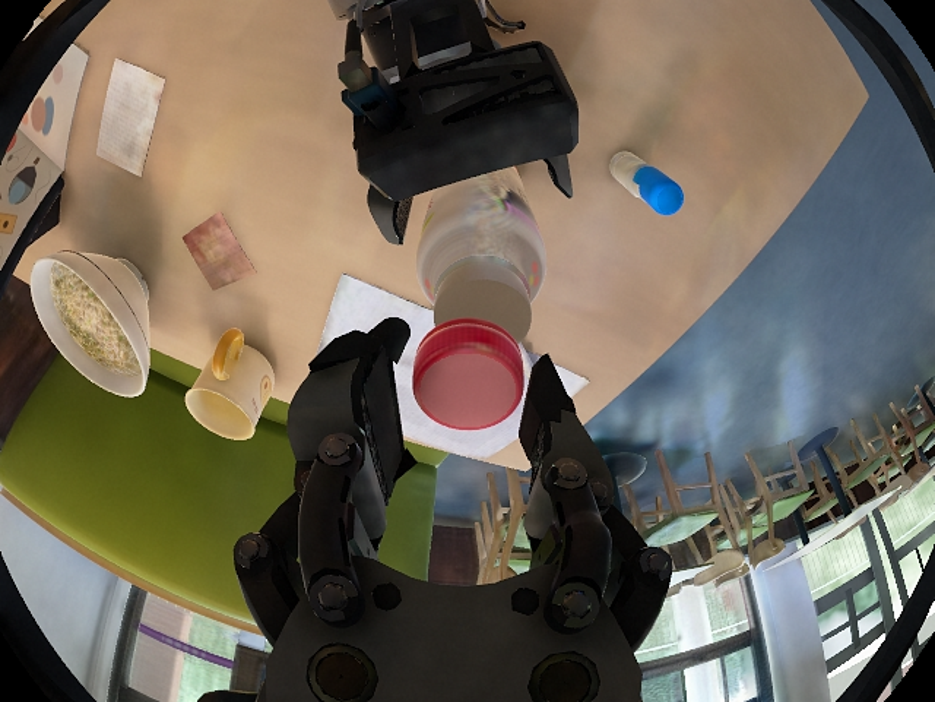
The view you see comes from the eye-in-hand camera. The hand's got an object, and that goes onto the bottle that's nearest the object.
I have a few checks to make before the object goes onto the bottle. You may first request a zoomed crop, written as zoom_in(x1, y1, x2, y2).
zoom_in(370, 200, 580, 410)
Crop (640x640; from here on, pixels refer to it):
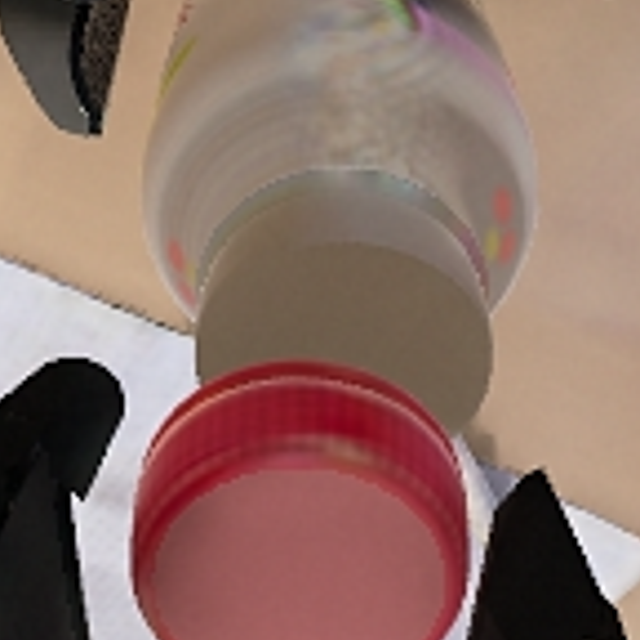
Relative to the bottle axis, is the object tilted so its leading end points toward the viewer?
no
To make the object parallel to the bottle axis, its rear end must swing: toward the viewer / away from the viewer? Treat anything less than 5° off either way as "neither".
away
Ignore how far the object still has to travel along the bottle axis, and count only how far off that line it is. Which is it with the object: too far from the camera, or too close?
Too far from the camera, 13.9 mm.
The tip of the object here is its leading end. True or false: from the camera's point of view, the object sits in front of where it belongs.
False
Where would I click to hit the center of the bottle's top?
[344, 371]
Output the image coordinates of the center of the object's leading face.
[301, 501]
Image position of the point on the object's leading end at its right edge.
[463, 501]
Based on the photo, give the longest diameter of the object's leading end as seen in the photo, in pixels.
324
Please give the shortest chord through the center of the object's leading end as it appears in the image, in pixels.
266
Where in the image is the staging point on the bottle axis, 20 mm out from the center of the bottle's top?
[346, 483]
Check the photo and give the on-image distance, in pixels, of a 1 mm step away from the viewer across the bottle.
6.3
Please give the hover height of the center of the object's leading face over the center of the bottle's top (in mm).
8.9
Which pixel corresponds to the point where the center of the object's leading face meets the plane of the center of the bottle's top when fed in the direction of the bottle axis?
[302, 454]
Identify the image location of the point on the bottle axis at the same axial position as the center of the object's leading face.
[345, 418]
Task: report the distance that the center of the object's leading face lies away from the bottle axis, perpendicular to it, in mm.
14.9
